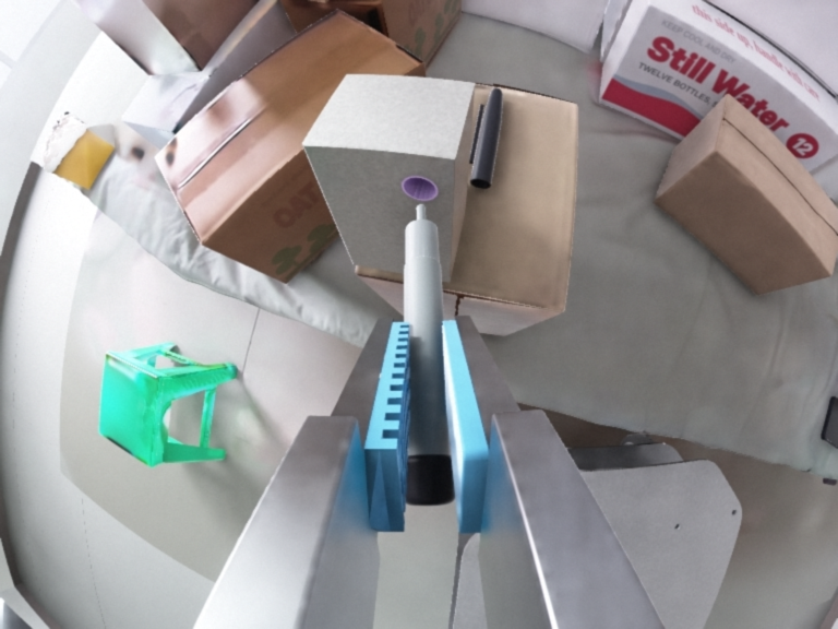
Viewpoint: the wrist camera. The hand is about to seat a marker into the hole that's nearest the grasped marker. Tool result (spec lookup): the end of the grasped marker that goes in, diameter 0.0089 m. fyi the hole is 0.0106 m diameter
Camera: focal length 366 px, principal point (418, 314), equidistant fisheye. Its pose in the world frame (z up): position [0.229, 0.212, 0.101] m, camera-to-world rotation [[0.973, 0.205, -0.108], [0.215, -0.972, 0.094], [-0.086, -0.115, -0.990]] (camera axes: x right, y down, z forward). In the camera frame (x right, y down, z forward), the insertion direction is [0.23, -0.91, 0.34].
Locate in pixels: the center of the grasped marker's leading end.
(420, 205)

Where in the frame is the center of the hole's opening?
(419, 188)

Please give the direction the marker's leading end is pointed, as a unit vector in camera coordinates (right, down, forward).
[-0.02, -0.90, 0.44]

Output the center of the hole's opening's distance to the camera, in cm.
11.9 cm

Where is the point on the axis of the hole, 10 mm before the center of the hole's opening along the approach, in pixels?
(412, 212)

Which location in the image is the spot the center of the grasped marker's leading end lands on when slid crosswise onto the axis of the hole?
(412, 211)

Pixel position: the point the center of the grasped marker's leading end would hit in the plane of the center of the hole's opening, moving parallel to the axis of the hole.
(427, 182)

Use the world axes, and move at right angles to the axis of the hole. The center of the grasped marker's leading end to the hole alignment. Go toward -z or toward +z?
-z

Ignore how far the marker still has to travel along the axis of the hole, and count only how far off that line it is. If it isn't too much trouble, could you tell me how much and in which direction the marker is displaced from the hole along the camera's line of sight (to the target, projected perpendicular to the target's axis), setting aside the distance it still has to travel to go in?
4.4 mm toward the camera

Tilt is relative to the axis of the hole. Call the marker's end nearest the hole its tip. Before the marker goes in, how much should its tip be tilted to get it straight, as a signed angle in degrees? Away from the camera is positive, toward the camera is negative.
-8.5°

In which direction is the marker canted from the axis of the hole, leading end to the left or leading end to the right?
left

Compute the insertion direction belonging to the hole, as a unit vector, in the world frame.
[0.00, 0.97, -0.25]

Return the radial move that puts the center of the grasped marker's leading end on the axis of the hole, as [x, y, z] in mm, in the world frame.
[-2.7, -1.0, -3.8]

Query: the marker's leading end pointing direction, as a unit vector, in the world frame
[-0.25, 0.91, -0.33]

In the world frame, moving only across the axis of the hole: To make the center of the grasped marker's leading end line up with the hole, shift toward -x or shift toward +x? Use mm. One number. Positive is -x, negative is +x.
2.7

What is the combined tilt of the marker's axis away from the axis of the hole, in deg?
15.5
